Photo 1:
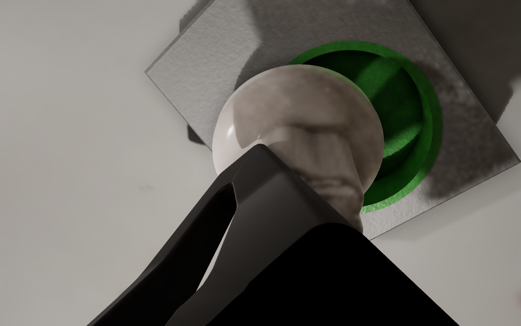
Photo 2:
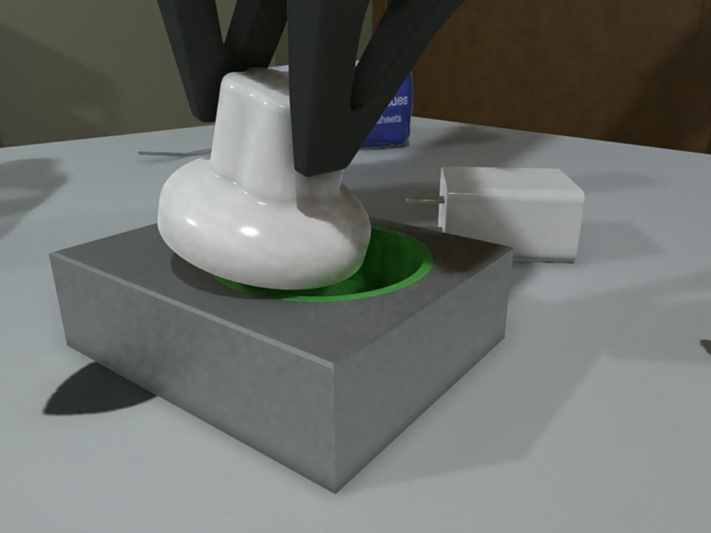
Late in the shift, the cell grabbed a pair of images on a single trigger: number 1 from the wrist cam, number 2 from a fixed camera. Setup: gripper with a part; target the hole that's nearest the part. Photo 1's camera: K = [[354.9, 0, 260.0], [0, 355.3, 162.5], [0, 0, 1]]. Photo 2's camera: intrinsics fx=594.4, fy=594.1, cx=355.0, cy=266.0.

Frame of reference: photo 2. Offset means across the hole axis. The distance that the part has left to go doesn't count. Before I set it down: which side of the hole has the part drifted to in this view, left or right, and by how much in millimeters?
Left, 14 millimeters
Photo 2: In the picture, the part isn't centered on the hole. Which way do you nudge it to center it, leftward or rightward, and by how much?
Rightward, 14 mm
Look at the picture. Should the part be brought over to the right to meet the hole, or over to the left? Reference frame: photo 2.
right
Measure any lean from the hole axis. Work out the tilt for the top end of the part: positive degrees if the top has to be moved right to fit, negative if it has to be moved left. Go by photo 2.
-13°
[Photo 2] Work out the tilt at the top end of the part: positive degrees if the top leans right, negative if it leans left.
+13°
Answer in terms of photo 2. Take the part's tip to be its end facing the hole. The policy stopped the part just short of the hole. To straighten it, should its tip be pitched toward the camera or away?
Its tip should be pitched toward the camera.
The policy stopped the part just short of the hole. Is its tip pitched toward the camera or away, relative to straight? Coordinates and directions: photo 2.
Its tip is pitched away from the camera.
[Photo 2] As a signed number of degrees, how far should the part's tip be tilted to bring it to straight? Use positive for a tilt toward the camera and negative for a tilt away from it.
+10°
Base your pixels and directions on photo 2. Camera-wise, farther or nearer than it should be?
Nearer
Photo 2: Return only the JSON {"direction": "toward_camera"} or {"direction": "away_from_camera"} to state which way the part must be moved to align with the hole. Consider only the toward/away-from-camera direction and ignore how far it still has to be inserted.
{"direction": "away_from_camera"}
